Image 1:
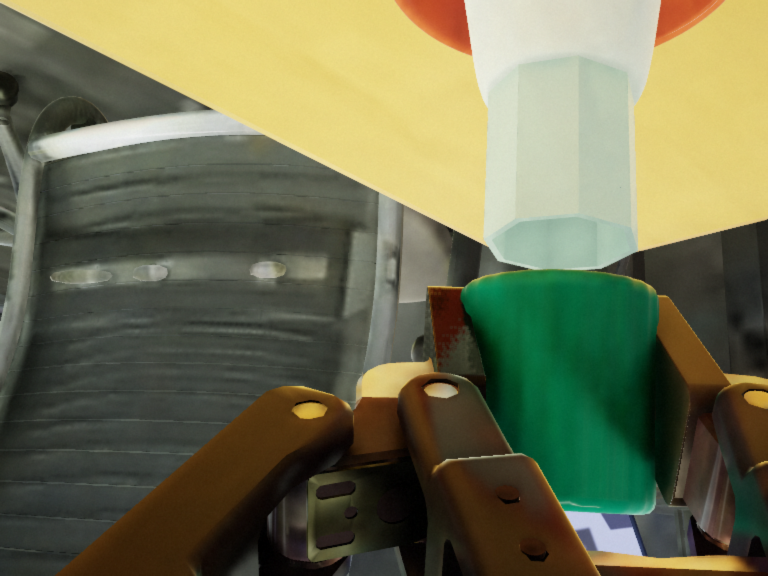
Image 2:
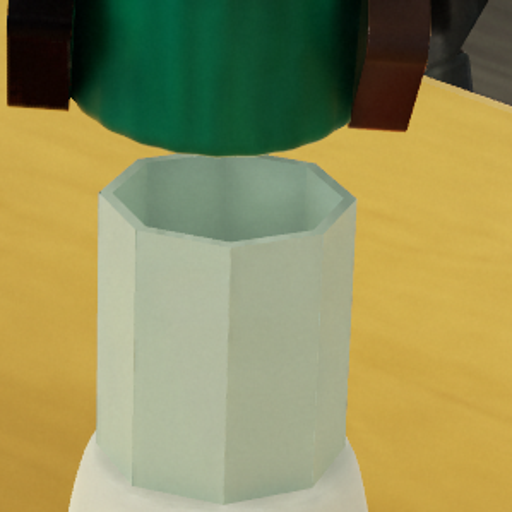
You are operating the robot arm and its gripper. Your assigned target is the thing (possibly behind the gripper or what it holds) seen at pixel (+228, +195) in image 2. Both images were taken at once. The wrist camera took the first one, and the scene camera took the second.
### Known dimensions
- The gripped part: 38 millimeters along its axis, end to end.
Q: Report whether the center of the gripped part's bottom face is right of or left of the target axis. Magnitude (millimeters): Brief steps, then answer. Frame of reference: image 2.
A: Leading end at (215, 88), target at (228, 195)
Gap along the axis ≈ 10.8 mm
Pushed straight on, it lands at (212, 176)
Its miss has a component of 16.2 px left
Scale that way ≈ 8.77 px/mm
Offset = 16.2 / 8.77 = 1.8 mm
Answer: 1.8 mm left
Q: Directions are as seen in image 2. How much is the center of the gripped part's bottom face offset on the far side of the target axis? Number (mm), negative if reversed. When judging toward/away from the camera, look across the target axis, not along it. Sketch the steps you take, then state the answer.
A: Image 2: leading end at (215, 88), target at (228, 195)
Image 1: leading end at (557, 289), target at (560, 245)
Let g be the gap along the axis, d the offset away from image 2's camera, and s the offset to the right in image 2
s ≈ -1.8 mm
In image 2 it looks 12.0 mm out along the axis: 0.92 g + 0.39 d = 12.0
In image 1 it looks 7.8 mm out along the axis: 0.92 g - 0.38 d + 0.09 s = 7.8
Solving: g = 10.8 mm, d = 5.2 mm
Answer: 5.2
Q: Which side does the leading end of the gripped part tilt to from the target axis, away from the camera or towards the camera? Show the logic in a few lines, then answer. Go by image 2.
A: If it were straight, the gripped part would be seen about 69° from end-on
It's seen about 62° from end-on
Its rear end leans 69 - 62 = 7° towards the camera, so its leading end points away from the camera
Answer: Away
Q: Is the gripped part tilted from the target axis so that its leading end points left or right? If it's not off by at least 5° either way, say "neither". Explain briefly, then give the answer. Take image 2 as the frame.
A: Leading end at (215, 88)
10 mm back along its center line: (219, 9)
If it were straight, that would be at (218, 5)
The difference has a component of 1.0 px right
At about 8.97 px/mm, that's 1.0 / 8.97 = 0.1 mm
Its rear end leans asin(0.1 / 10) = 1° that way, so its leading end points left
Answer: neither
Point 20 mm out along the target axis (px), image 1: (561, 347)
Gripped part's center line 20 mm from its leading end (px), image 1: (555, 401)
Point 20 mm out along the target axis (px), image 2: (234, 28)
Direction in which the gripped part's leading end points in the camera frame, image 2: [-0.10, 0.83, 0.55]
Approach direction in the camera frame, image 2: [-0.08, 0.90, 0.43]
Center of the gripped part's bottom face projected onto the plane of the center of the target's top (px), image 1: (557, 233)
